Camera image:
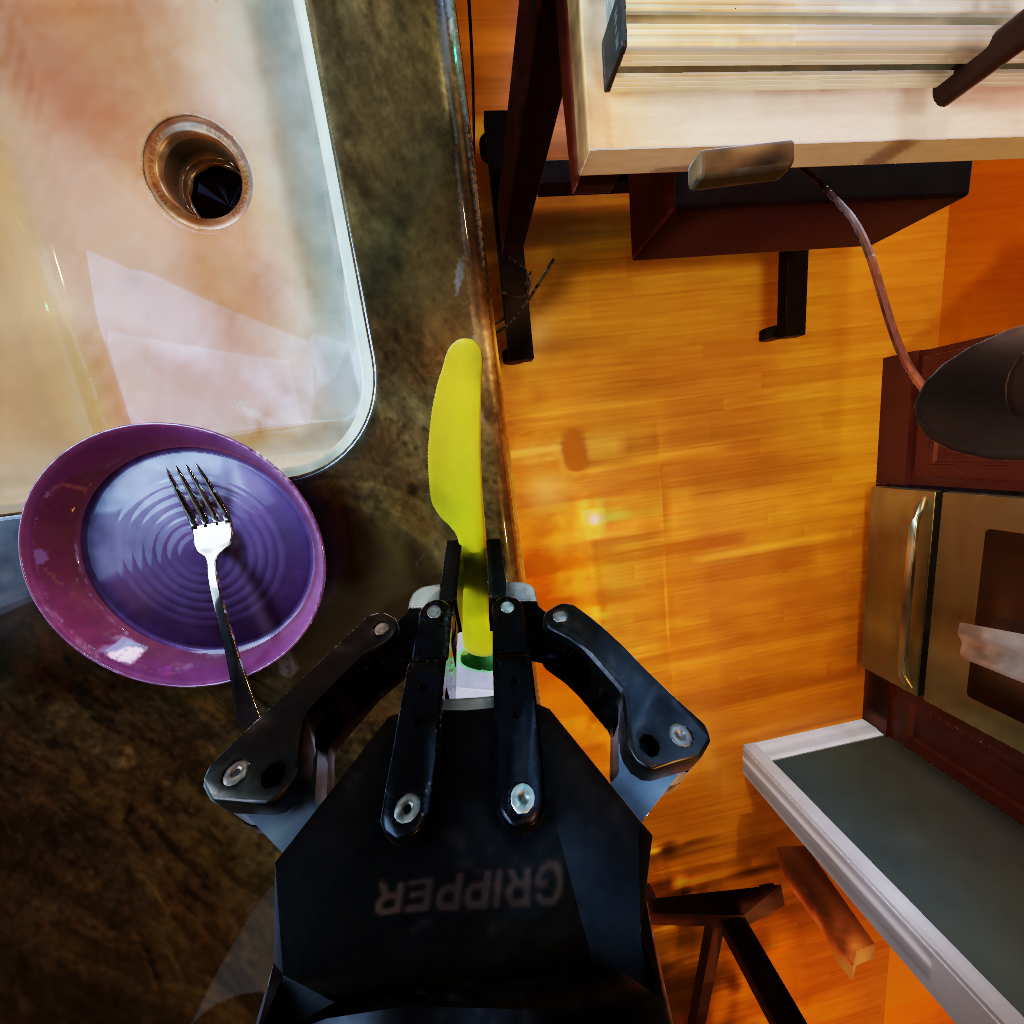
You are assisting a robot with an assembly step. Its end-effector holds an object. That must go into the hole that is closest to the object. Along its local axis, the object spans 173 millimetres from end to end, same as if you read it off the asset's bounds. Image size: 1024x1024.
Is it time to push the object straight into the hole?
Not yet. Swing the object's tail end 8 degrees right, pivoting on its leading end. Shift the object 3.4 mm to the far side. Then slide it straight in.
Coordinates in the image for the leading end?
[483, 654]
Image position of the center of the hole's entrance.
[483, 659]
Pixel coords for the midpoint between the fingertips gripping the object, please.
[474, 555]
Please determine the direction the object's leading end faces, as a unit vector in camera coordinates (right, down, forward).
[0.00, 0.83, 0.56]
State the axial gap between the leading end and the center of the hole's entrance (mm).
10.6 mm
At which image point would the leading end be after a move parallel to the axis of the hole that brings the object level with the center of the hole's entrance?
[481, 664]
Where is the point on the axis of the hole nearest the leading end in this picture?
[484, 649]
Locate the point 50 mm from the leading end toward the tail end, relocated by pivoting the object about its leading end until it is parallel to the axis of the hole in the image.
[490, 599]
